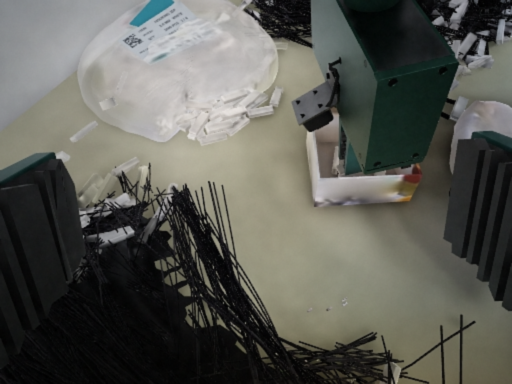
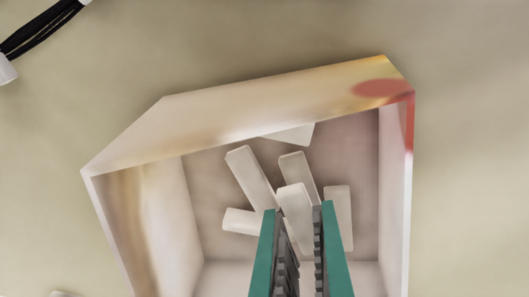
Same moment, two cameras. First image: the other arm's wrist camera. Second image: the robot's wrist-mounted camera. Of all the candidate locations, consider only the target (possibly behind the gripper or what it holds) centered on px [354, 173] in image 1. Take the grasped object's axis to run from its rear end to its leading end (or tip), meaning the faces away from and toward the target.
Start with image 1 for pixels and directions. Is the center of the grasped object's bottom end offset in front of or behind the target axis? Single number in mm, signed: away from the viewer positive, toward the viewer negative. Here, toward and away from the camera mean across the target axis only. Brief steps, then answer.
Image 1: leading end at (352, 167), target at (354, 173)
Image 2: leading end at (303, 215), target at (302, 191)
Let g be the gap along the axis, d the offset away from image 1's camera, and s the offset to the right in image 1
s ≈ -3.3 mm
In image 1 it looks 5.7 mm out along the axis: 0.63 g + 0.78 d = 5.7
In image 2 it looks 0.7 mm across the axis (right is positive): -0.96 d + 0.27 s = 0.7
Solving: g = 11.1 mm, d = -1.7 mm
=> -1.7
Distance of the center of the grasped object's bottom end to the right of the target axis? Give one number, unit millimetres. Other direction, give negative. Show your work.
Leading end at (352, 167), target at (354, 173)
Gap along the axis ≈ 11.2 mm
Pushed straight on, it lands at (350, 174)
Its miss has a component of 3.2 px to the left
Scale that way ≈ 0.97 px/mm
Offset = 3.2 / 0.97 = 3.3 mm
=> -3.3
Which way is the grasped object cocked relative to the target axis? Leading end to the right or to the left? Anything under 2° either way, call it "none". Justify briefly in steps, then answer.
Leading end at (352, 167)
10 mm back along its center line: (353, 161)
If it were straight, that would be at (354, 161)
The difference has a component of 0.8 px to the left
At about 1.01 px/mm, that's 0.8 / 1.01 = 0.8 mm
Its rear end leans asin(0.8 / 10) = 5° that way, so its leading end points to the right
=> right
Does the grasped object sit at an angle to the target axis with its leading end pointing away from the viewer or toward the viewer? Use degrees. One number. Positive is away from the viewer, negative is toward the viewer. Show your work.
Leading end at (352, 167)
10 mm back along its center line: (353, 161)
If it were straight, that would be at (354, 161)
The difference has a component of 0.3 px toward the viewer
At about 0.76 px/mm, that's 0.3 / 0.76 = 0.4 mm
Its rear end leans asin(0.4 / 10) = 2° that way, so its leading end points away from the viewer
=> 2
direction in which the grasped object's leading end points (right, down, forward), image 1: [0.13, 0.55, 0.82]
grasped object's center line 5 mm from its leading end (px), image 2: (303, 224)
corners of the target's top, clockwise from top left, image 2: (277, 162), (302, 155), (325, 219), (301, 224)
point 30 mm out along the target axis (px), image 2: (300, 240)
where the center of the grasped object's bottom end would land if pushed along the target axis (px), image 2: (303, 199)
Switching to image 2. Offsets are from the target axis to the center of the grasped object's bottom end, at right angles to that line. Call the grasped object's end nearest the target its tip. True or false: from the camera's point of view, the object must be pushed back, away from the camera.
False
